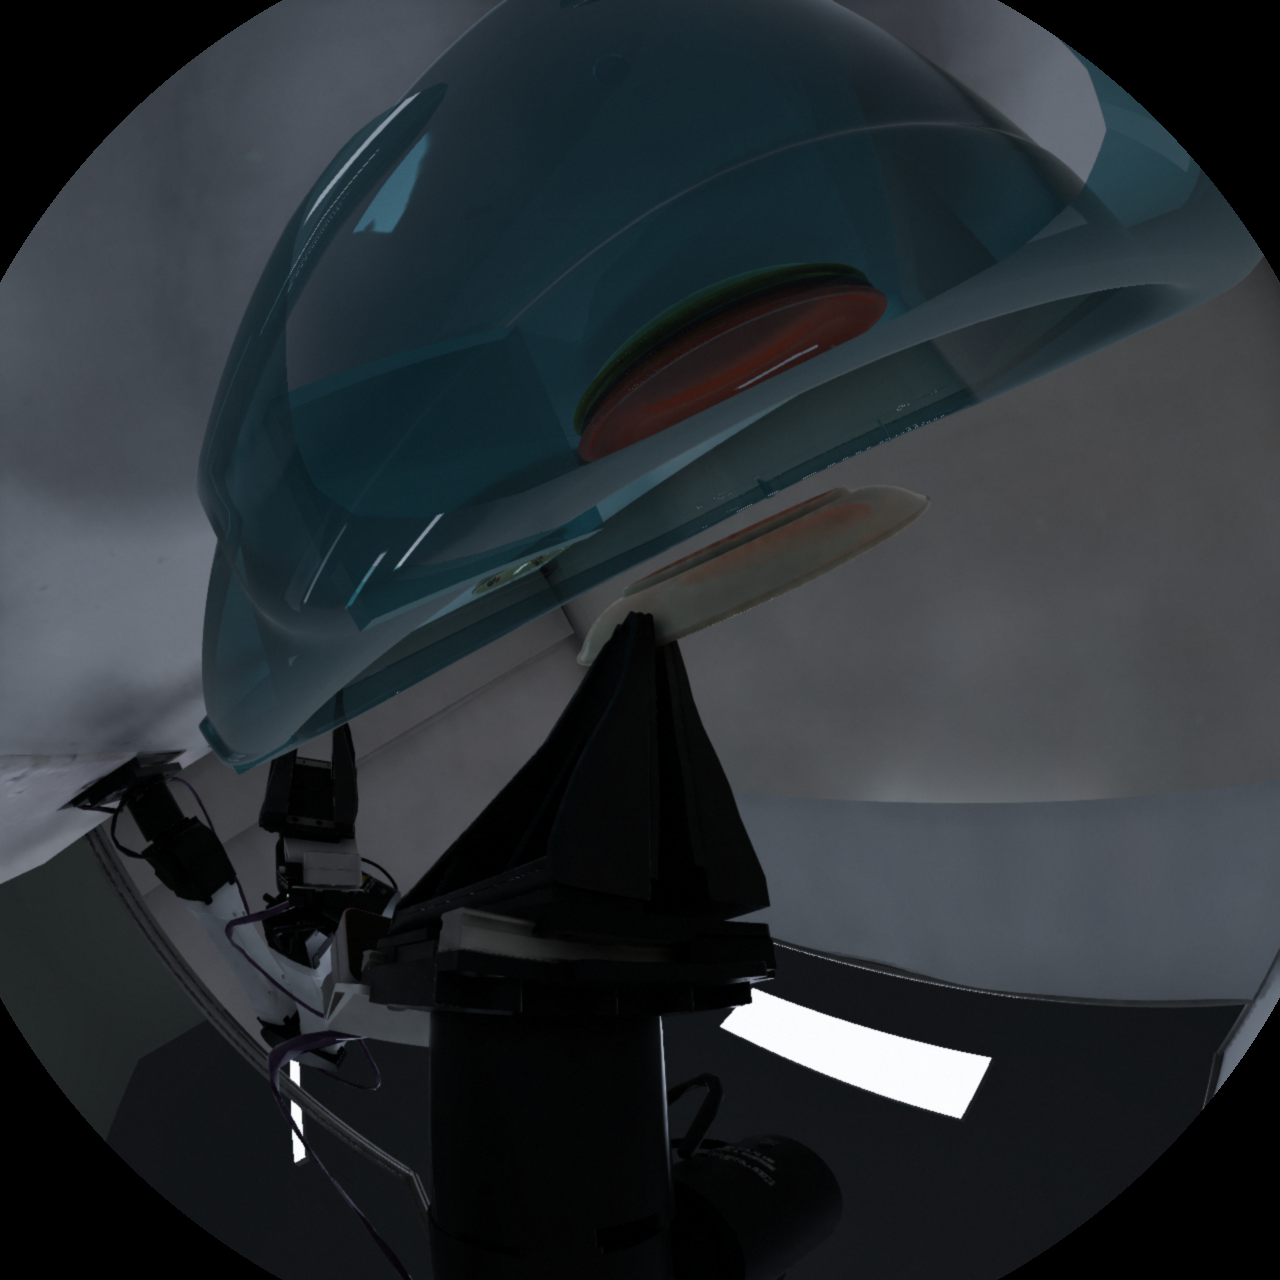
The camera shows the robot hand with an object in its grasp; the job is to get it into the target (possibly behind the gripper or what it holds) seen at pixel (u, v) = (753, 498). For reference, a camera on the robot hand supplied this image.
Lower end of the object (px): (732, 535)
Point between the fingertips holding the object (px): (621, 651)

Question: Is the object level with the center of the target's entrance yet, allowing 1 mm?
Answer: No
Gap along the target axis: 9.7 mm
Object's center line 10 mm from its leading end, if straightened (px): (744, 558)
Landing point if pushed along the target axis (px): (721, 513)

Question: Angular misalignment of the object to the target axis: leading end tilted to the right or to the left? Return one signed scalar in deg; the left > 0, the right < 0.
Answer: -1

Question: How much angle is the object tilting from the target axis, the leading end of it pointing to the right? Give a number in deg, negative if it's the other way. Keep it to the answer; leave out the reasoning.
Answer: 1
